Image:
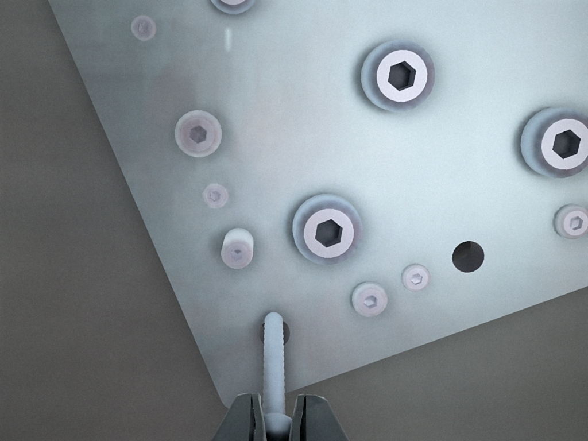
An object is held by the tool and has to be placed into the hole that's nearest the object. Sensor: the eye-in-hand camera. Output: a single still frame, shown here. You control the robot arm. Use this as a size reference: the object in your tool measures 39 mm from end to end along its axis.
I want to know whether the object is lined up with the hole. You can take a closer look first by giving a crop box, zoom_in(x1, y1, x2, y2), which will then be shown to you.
zoom_in(170, 250, 350, 430)
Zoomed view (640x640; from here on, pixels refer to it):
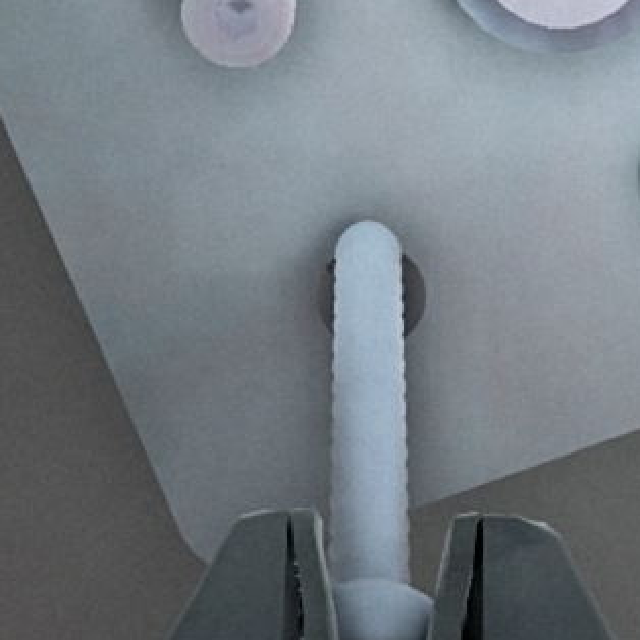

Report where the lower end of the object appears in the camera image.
(368, 245)

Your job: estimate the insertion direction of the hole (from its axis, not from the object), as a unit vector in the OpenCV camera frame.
[-0.04, -0.20, 0.98]

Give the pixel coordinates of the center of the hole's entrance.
(371, 297)

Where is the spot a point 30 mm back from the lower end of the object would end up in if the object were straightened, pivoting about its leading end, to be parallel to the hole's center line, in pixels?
(376, 488)

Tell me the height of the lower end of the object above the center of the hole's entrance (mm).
2 mm

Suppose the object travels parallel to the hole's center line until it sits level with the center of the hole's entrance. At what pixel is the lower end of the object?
(367, 235)

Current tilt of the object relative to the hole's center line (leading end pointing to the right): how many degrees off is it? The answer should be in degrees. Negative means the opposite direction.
1

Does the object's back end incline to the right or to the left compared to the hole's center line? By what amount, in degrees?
Left, 1°

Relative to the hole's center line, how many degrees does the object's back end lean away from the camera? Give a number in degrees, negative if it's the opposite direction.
9

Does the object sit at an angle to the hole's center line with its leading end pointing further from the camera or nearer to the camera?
Nearer

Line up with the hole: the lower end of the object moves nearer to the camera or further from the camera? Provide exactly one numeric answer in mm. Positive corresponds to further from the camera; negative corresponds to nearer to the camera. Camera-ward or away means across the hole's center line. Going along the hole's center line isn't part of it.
3

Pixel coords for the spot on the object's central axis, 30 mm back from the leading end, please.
(369, 588)

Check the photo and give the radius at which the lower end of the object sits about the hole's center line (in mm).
3 mm
